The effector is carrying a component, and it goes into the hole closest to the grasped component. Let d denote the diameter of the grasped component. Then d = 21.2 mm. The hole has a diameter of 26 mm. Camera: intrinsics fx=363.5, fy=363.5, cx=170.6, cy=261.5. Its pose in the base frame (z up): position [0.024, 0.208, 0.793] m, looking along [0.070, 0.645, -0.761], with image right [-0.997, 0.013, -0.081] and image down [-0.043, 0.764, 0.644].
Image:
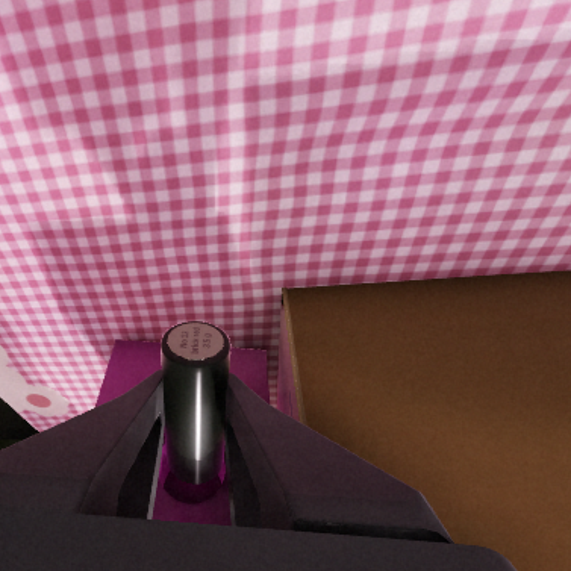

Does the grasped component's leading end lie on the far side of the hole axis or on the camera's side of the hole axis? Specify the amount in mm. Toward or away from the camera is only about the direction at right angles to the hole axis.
camera's side, 0.2 mm
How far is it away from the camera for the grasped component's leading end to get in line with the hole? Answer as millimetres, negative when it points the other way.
0.2
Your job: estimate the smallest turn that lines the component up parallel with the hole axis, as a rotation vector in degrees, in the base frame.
[-13, -1, 1]
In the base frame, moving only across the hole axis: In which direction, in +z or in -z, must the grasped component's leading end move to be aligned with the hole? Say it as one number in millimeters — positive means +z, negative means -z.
-0.1
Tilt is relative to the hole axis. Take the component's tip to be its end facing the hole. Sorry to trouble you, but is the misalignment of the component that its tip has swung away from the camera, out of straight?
No
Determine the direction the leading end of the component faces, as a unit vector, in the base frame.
[-0.03, 0.97, 0.22]
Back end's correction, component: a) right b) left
b
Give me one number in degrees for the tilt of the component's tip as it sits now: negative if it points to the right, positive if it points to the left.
+2.3°
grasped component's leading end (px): (194, 455)
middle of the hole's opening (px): (191, 464)
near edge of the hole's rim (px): (193, 503)
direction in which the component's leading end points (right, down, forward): [0.03, 0.89, 0.46]
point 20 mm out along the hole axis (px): (189, 441)
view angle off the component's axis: 34.8 degrees
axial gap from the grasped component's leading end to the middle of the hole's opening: 9.1 mm
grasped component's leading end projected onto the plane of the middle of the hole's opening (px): (195, 465)
